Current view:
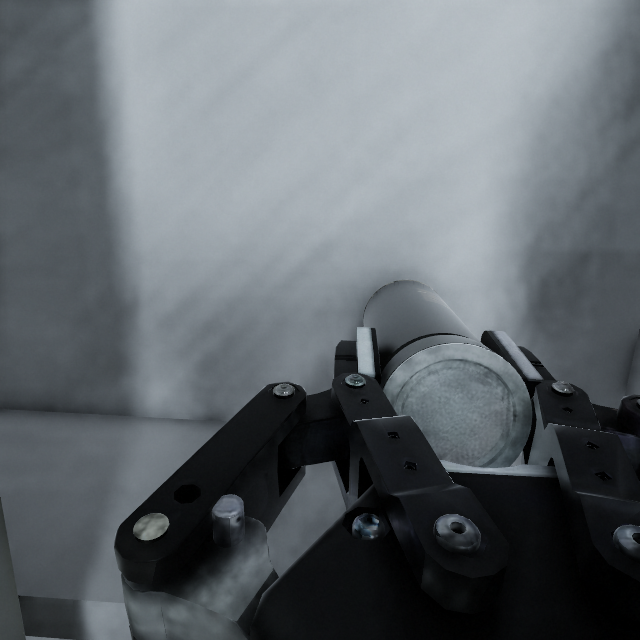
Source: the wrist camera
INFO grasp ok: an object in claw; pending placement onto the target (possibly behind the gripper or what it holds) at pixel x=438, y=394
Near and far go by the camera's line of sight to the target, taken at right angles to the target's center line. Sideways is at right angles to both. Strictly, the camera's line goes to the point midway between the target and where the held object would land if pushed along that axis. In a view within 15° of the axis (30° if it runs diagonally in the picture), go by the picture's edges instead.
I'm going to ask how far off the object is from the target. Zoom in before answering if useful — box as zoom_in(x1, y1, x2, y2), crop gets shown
zoom_in(300, 270, 590, 560)
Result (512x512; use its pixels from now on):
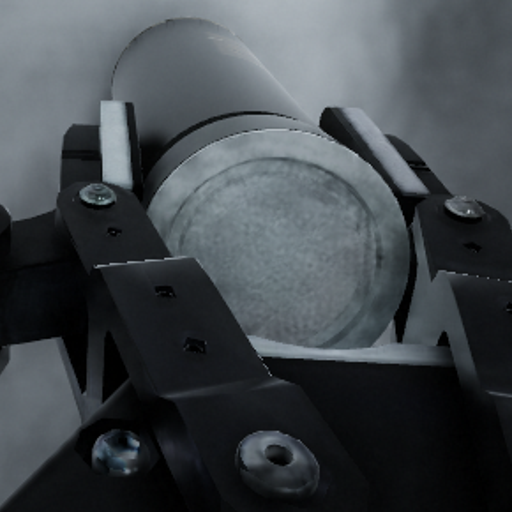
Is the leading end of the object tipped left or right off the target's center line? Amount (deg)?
left, 3°
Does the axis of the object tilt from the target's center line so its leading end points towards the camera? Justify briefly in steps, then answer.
Leading end at x=254, y=235
10 mm back along its center line: x=266, y=255
If it were straight, that would be at x=266, y=263
The difference has a component of 7.0 px towards the camera
At about 5.91 px/mm, that's 7.0 / 5.91 = 1.2 mm
Its back end leans asin(1.2 / 10) = 7° that way, so its leading end points away from the camera
=> no
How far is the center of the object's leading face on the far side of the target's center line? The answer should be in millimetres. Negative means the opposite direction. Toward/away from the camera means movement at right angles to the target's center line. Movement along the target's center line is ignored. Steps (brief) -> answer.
Leading end at x=254, y=235, target at x=244, y=219
Gap along the axis ≈ 10.8 mm
Pushed straight on, it lands at x=242, y=208
Its miss has a component of 10.8 px towards the camera
Scale that way ≈ 5.17 px/mm
Offset = 10.8 / 5.17 = 2.1 mm
=> -2.1
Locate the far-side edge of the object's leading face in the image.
x=302, y=342
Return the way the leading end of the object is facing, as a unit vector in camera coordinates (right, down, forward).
[0.06, -0.14, 0.99]
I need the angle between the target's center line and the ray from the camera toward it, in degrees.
26°
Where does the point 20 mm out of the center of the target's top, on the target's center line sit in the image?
x=268, y=272
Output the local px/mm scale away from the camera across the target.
5.2
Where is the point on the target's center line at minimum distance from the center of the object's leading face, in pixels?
x=256, y=246
